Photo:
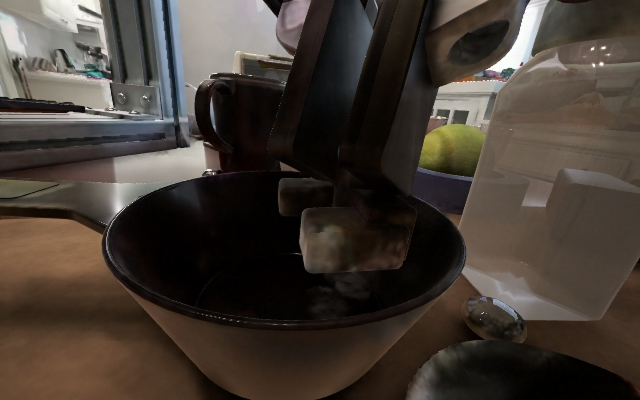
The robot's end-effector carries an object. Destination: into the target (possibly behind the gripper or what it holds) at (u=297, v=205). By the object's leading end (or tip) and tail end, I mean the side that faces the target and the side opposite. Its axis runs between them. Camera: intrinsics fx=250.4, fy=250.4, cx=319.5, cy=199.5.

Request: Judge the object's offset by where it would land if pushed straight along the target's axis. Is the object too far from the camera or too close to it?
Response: Too close to the camera, by 13.5 mm.

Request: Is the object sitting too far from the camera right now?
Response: No

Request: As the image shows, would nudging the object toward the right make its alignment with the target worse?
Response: Yes

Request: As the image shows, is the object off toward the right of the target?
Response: Yes
